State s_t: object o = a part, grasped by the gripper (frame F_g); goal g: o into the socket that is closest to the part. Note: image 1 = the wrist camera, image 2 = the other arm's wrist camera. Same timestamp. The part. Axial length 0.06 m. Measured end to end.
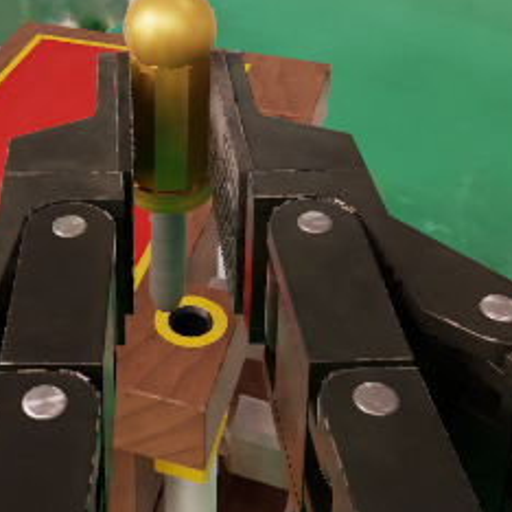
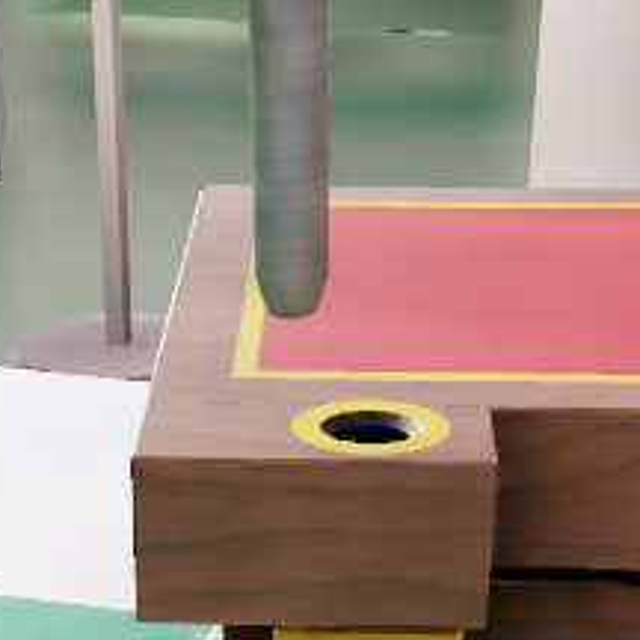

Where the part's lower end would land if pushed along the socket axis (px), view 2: (291, 416)
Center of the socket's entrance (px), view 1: (190, 320)
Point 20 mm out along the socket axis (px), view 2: (379, 159)
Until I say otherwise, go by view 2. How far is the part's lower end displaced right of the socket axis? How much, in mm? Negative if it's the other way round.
-7
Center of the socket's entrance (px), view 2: (370, 426)
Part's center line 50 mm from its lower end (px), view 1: (169, 46)
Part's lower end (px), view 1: (167, 305)
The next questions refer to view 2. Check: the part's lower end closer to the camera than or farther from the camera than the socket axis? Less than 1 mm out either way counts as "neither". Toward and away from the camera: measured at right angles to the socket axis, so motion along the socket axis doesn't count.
Farther
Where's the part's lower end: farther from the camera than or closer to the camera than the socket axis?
Farther
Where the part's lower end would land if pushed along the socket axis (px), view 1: (167, 342)
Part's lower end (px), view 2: (292, 313)
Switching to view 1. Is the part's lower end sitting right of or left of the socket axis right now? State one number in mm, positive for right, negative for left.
-4
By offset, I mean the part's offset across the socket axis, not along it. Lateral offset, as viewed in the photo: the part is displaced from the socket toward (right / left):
Left
